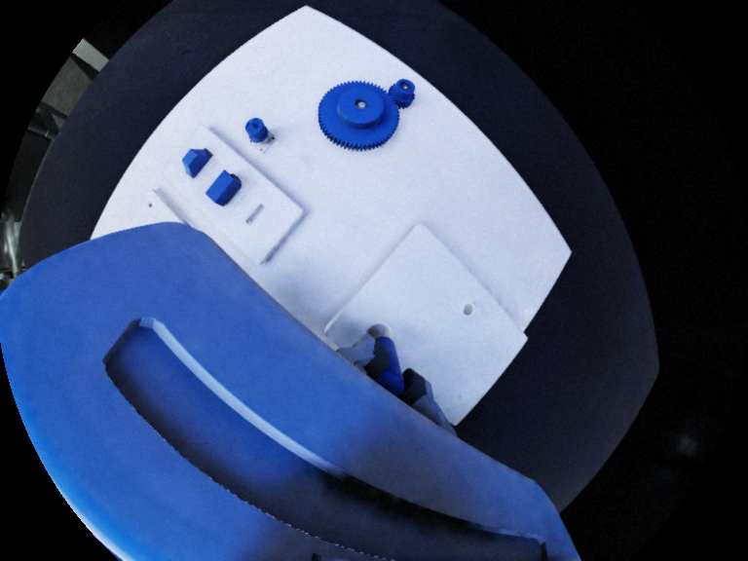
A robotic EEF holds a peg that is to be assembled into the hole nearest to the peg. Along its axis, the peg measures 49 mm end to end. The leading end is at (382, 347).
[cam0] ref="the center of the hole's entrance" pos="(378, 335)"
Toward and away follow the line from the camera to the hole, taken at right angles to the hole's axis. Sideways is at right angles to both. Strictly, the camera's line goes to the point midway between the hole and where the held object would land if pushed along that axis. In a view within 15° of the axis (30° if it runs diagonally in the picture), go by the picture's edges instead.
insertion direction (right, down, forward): [-0.17, -0.10, 0.98]
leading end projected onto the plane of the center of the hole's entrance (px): (376, 337)
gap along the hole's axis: 21.6 mm
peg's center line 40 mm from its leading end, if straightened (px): (399, 375)
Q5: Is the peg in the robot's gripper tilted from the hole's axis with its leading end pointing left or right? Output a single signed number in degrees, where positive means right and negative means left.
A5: +9
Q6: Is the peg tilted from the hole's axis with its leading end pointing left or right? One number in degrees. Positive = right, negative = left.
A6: +9
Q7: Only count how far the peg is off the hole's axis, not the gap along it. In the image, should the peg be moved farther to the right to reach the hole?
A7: Yes
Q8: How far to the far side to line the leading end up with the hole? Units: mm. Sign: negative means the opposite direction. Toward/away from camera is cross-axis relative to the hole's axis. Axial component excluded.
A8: -0.4
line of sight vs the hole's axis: 21°
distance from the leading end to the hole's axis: 1.8 mm
